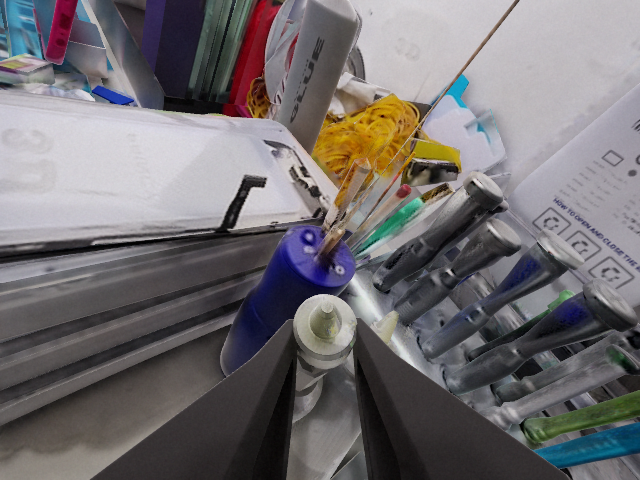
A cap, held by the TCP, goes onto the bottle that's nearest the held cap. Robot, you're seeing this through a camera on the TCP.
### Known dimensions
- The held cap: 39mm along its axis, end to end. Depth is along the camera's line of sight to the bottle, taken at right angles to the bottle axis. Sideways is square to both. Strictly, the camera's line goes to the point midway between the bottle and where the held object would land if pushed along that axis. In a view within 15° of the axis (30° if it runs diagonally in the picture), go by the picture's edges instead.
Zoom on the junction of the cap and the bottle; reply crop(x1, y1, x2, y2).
crop(240, 200, 450, 410)
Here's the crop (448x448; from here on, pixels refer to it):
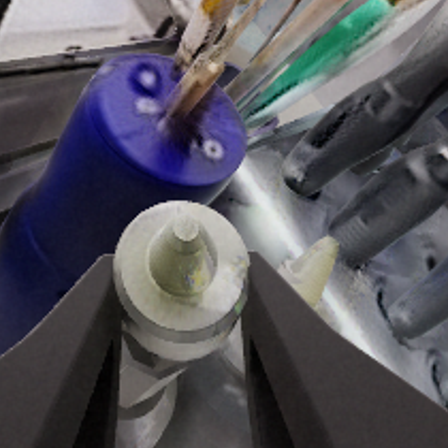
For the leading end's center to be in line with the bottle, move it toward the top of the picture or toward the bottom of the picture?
down
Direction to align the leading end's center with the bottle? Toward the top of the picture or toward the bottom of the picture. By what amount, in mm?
2 mm down
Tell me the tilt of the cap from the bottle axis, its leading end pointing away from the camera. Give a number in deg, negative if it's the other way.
25
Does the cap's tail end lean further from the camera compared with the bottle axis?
no
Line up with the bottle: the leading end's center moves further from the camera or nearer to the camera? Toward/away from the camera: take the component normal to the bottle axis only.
further
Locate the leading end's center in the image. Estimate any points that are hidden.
[178, 297]
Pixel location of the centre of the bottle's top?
[155, 333]
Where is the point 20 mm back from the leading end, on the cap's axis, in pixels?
[179, 265]
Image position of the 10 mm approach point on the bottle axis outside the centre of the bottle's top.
[175, 313]
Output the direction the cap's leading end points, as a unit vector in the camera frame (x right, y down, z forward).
[0.00, 0.54, 0.84]
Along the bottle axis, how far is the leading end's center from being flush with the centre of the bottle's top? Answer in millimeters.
16 mm
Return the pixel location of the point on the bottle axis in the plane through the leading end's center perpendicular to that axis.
[188, 300]
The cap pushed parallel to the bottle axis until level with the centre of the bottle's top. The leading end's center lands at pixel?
[145, 330]
